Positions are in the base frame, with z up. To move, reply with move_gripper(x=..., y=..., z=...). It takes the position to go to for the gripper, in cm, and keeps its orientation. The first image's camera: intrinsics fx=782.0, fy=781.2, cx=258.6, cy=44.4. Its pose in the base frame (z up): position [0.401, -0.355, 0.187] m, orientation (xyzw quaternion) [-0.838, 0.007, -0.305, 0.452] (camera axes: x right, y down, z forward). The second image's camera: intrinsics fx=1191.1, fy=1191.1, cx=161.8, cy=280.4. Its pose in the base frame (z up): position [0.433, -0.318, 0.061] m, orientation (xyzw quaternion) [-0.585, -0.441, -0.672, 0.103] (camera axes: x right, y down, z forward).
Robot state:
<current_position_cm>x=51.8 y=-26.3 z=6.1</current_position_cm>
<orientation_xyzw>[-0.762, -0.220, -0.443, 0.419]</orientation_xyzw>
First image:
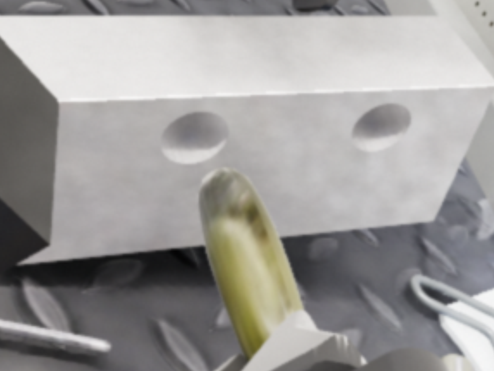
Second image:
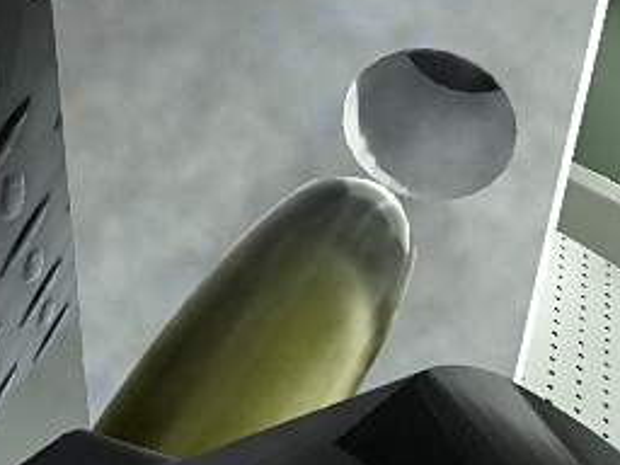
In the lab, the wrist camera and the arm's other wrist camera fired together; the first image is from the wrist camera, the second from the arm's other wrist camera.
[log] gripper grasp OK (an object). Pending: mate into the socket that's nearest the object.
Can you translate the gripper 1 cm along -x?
move_gripper(x=50.8, y=-26.3, z=6.1)
